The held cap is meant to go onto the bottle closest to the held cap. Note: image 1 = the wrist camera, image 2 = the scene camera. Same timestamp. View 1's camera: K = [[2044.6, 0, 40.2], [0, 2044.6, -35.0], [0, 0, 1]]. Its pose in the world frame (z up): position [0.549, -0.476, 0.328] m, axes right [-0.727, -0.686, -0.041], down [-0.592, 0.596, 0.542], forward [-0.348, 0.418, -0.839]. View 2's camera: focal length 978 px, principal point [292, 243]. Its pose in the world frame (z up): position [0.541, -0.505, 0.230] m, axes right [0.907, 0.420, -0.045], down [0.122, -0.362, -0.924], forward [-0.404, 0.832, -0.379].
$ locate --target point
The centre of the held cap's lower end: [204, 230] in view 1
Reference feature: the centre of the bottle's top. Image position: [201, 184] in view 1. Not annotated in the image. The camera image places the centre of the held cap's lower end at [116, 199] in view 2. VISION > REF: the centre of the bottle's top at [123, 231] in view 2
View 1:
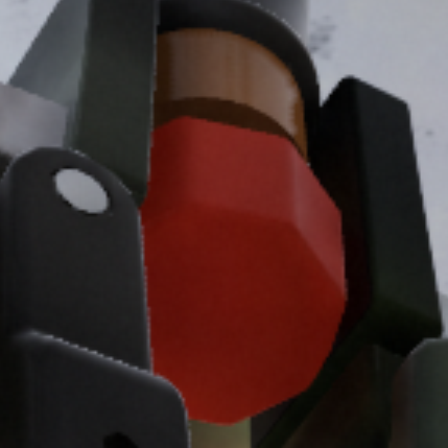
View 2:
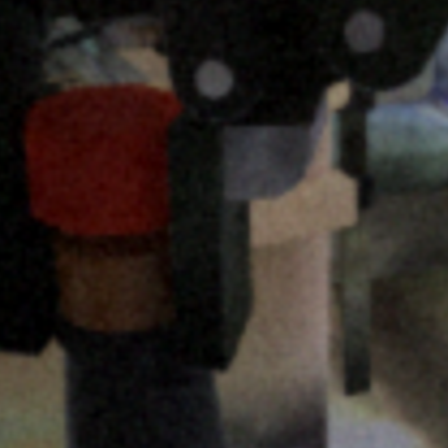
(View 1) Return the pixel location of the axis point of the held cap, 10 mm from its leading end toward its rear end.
[206, 295]

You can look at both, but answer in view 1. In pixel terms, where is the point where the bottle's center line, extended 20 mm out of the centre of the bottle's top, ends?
[207, 334]

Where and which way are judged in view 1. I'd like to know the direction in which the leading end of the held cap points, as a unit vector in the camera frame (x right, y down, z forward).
[0.05, -0.45, 0.89]

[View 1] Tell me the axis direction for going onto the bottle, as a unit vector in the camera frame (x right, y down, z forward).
[0.04, -0.54, 0.84]

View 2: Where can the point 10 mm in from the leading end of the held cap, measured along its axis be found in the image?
[110, 134]

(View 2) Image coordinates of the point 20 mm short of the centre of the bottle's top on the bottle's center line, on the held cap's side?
[107, 96]

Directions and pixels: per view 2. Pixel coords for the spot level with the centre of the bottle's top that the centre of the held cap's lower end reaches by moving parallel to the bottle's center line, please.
[119, 227]

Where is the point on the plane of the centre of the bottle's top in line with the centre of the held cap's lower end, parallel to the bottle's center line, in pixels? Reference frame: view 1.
[203, 199]

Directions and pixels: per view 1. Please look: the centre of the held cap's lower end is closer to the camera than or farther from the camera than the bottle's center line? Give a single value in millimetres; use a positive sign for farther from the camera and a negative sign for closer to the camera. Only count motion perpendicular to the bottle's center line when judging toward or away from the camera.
+1.8

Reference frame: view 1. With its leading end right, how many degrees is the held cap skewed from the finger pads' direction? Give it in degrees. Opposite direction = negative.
+0.4

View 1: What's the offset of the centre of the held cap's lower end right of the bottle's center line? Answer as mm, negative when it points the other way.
+0.1

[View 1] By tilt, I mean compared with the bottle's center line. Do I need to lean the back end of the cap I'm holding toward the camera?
No.

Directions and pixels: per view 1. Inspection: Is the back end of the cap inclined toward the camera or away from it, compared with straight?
The back end is inclined 6.0° toward the camera.
